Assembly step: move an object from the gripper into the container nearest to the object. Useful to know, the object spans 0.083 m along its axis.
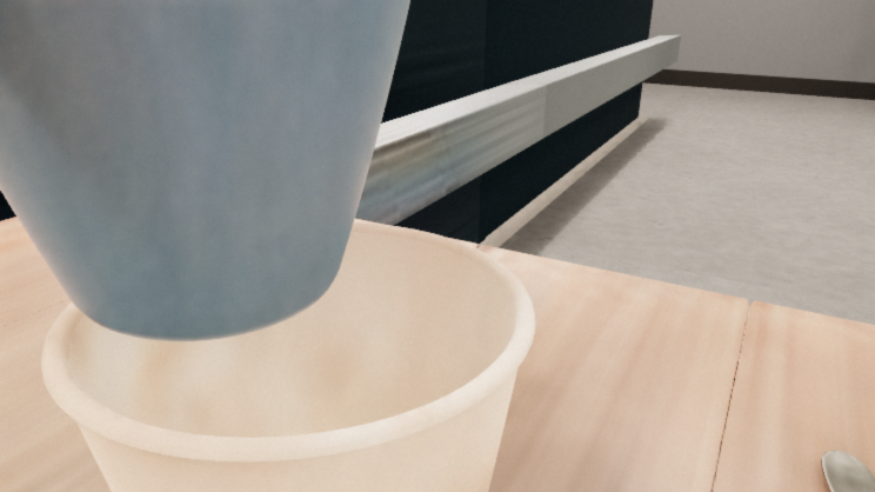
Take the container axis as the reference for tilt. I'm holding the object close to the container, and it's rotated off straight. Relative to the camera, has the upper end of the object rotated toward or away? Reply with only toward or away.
toward
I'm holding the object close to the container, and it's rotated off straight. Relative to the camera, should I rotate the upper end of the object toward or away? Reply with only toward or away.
away
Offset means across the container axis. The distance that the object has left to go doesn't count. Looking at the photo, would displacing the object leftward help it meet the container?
No
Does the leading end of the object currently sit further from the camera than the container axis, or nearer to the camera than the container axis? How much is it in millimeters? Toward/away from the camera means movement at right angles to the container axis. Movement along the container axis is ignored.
further, 7.1 mm
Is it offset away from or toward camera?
Away
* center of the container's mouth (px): (304, 297)
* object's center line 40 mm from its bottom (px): (188, 64)
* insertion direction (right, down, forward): [-0.02, 0.92, 0.39]
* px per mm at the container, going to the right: 5.2
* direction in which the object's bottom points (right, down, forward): [-0.08, 0.87, 0.48]
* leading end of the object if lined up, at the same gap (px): (303, 276)
